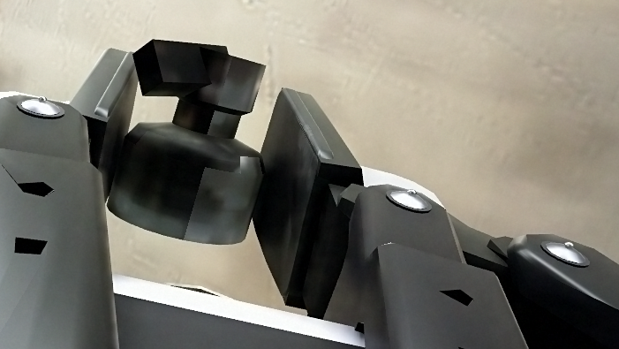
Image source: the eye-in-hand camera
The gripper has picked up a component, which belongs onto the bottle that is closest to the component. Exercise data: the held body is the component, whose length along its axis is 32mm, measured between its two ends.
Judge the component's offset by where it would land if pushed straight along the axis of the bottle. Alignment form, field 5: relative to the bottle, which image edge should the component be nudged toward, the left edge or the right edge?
Right edge
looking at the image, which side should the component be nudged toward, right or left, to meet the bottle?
right
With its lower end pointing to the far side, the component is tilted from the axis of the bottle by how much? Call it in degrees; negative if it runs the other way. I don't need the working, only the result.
-1
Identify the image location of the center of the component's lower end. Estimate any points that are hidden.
[176, 222]
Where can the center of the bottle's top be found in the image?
[203, 304]
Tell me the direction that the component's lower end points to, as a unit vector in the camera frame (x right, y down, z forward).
[-0.28, 0.94, 0.18]
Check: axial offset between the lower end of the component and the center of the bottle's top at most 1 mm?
no
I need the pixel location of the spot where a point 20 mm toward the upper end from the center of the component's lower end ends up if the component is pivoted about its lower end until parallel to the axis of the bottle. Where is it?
[207, 113]
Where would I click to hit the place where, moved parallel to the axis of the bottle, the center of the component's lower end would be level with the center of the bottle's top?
[156, 290]
